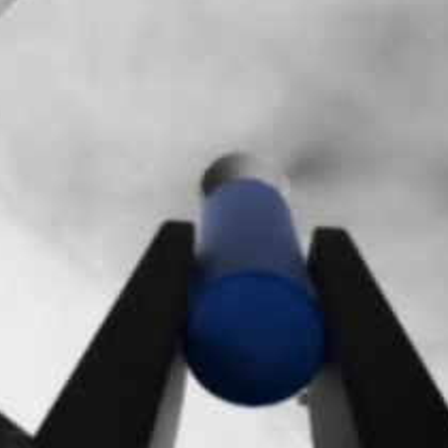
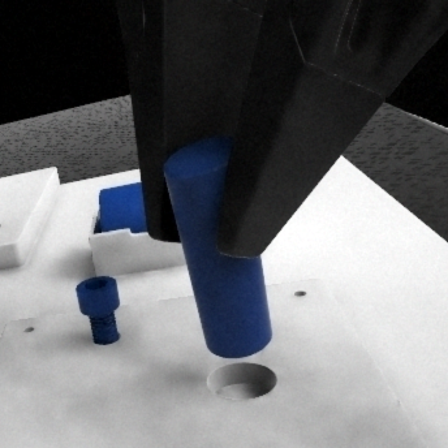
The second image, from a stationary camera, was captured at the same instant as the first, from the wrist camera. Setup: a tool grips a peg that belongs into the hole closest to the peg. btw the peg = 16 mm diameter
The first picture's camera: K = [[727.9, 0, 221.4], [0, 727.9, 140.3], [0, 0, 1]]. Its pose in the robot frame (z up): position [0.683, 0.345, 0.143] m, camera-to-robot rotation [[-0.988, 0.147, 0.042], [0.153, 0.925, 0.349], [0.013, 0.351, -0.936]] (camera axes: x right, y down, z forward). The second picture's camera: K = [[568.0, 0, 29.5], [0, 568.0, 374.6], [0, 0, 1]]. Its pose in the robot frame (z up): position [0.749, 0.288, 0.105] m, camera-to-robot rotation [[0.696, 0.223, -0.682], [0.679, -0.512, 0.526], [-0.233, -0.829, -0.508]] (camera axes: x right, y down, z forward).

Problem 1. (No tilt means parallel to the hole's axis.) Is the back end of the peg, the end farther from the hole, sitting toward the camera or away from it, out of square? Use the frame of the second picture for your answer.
Toward the camera
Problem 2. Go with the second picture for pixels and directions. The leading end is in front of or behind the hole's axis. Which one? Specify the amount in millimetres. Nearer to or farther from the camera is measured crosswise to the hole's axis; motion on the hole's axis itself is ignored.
1 mm in front
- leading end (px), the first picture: (245, 221)
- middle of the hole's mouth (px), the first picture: (244, 193)
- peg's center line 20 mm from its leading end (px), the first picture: (248, 257)
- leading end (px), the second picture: (238, 338)
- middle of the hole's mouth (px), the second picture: (241, 379)
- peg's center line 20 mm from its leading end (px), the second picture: (225, 273)
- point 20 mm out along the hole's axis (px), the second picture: (237, 313)
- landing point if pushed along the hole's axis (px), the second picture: (240, 381)
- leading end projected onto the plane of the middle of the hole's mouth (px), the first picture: (242, 190)
